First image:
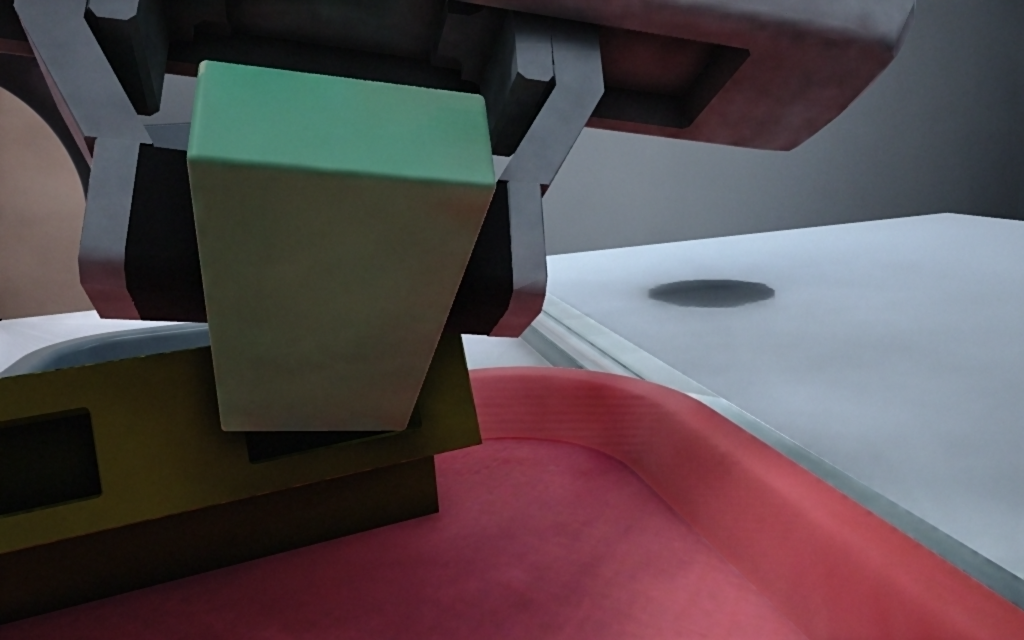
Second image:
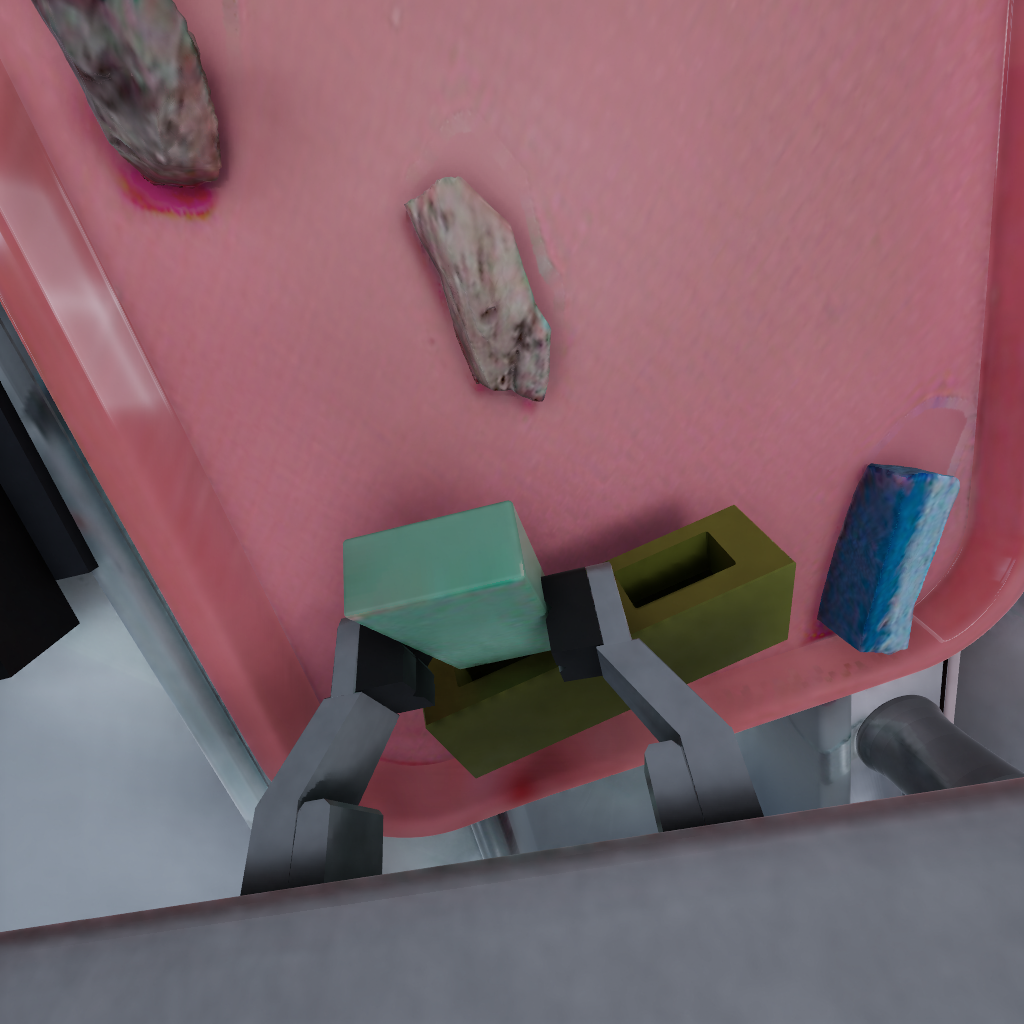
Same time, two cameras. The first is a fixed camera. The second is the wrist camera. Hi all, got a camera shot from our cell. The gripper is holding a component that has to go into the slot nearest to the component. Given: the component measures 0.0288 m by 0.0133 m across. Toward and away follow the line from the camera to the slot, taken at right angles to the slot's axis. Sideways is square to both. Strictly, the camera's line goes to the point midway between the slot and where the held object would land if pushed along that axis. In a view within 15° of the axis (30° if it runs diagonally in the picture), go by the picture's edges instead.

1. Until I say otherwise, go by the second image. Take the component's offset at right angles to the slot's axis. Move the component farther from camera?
Yes
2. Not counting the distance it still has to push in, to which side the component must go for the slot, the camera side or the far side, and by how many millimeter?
To the far side, 3 mm.
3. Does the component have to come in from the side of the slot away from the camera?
No
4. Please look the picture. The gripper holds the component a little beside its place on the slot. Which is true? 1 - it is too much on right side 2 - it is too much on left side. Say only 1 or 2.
1
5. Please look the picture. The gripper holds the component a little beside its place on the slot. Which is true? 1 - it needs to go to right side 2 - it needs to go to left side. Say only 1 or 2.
2
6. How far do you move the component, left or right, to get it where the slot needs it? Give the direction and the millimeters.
3 mm left
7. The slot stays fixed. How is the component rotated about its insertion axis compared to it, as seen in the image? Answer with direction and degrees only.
clockwise 12 degrees
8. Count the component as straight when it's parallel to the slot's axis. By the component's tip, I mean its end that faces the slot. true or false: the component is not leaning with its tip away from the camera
false
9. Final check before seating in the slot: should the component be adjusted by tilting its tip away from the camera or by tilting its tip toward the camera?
It should be adjusted by tilting its tip 22° toward the camera.
